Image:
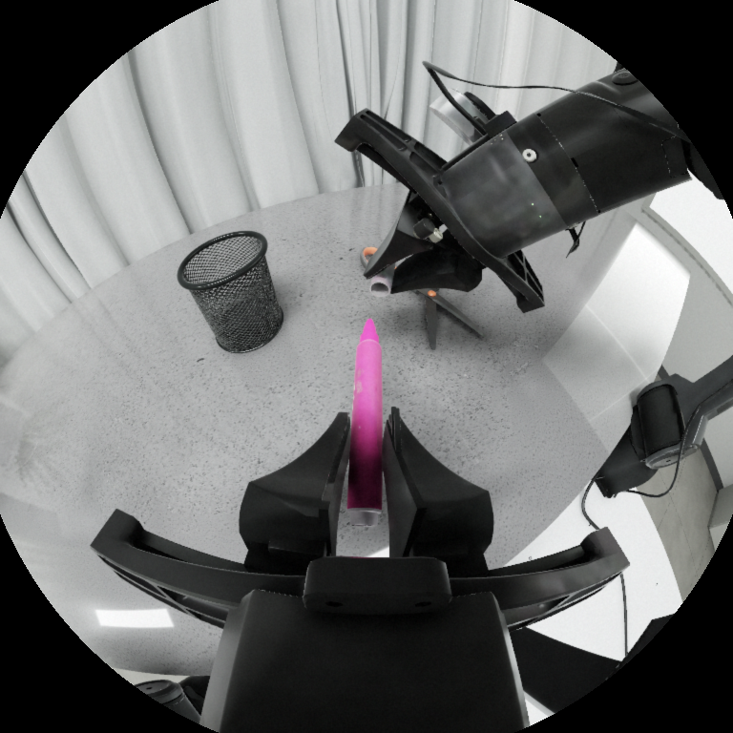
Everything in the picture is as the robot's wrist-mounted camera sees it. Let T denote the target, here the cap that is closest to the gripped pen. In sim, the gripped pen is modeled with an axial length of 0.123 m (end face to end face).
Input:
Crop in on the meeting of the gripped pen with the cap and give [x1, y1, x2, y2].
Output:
[310, 250, 420, 360]
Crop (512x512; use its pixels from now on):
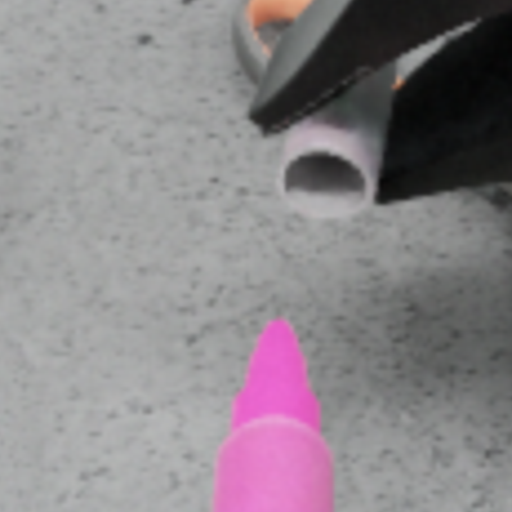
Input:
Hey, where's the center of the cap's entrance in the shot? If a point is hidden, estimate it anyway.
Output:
x=324, y=183
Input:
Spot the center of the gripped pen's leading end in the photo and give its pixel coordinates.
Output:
x=278, y=322
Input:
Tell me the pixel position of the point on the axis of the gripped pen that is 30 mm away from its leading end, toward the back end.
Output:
x=274, y=486
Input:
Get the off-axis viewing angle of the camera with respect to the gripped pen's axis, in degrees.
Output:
43°
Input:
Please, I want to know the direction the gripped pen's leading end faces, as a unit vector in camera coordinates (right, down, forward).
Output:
[0.03, -0.80, 0.61]
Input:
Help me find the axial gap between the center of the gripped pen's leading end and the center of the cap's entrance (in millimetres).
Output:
24.8 mm
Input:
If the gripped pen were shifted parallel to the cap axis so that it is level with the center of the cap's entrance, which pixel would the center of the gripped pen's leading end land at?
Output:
x=306, y=201
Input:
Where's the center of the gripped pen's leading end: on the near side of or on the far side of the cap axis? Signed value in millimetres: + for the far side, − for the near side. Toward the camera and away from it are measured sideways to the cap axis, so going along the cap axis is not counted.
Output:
+4.5
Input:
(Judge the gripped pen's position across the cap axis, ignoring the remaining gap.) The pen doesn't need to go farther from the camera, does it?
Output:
No, it doesn't.
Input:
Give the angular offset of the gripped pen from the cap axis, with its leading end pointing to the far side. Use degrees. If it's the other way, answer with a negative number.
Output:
+8
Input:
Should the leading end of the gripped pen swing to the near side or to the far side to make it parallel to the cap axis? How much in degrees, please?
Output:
Near side, 8°
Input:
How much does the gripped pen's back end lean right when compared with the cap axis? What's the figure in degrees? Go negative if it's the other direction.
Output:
+8
